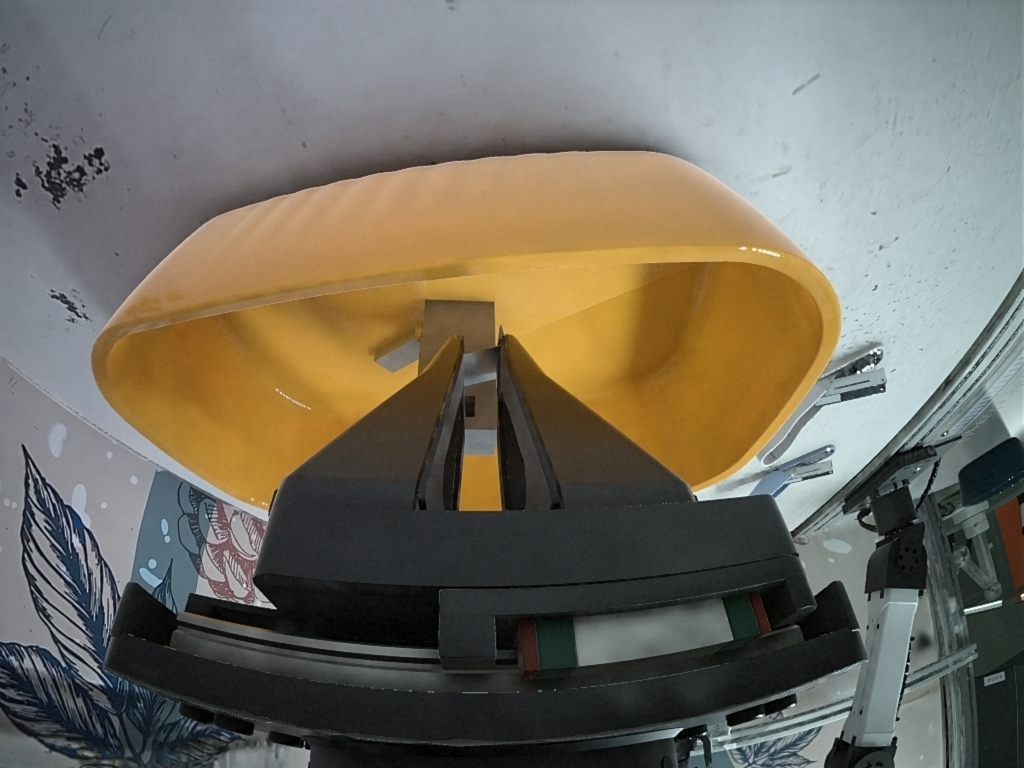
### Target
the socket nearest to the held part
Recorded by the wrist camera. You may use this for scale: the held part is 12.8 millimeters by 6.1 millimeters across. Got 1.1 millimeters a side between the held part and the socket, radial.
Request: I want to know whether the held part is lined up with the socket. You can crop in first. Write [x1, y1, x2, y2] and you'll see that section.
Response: [390, 320, 560, 490]
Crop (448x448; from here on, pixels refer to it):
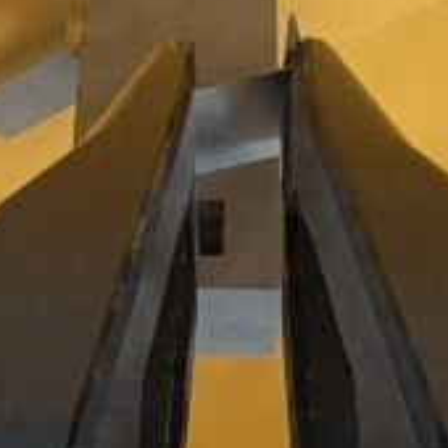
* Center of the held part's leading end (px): [235, 140]
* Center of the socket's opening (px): [166, 226]
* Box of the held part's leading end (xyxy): [178, 106, 292, 176]
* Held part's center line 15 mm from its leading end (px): [238, 93]
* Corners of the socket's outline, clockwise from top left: [110, 196], [224, 200], [224, 255], [106, 252]
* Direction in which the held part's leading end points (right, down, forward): [-0.09, 0.32, 0.94]
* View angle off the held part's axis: 20.0 deg
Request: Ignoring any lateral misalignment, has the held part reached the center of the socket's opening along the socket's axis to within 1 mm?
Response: No
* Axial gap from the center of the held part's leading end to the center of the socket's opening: 1.4 cm
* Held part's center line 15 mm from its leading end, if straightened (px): [243, 63]
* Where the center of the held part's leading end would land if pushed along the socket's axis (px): [229, 202]
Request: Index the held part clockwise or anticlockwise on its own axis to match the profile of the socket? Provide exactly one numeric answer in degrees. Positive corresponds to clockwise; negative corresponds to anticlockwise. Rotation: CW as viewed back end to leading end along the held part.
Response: 14.7
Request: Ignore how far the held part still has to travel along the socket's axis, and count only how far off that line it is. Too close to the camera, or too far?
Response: Too far.
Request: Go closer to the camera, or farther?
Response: Closer.
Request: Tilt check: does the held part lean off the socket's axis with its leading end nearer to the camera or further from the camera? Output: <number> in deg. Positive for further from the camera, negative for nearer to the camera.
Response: 15.1
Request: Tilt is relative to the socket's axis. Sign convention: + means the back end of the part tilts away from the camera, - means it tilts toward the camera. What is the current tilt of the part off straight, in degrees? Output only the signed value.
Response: -15.1
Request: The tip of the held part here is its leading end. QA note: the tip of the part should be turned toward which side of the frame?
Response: Left
